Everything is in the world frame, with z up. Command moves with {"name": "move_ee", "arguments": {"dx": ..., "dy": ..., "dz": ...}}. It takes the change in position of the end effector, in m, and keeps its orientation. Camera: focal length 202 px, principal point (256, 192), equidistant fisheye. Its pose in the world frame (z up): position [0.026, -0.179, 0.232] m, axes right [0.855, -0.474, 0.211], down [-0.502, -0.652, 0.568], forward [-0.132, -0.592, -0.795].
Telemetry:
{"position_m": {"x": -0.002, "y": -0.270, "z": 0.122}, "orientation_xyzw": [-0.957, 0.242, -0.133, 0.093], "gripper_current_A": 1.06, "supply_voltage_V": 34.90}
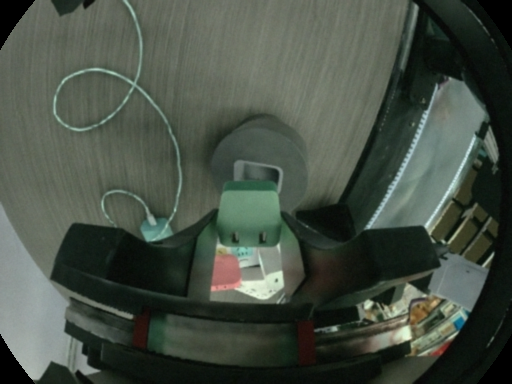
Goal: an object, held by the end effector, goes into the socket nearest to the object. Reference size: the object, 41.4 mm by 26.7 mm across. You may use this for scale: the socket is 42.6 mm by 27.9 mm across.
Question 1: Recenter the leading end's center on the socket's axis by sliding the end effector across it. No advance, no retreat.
{"name": "move_ee", "arguments": {"dx": -0.005, "dy": -0.008, "dz": 0.000}}
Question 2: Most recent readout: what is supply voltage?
34.90 V
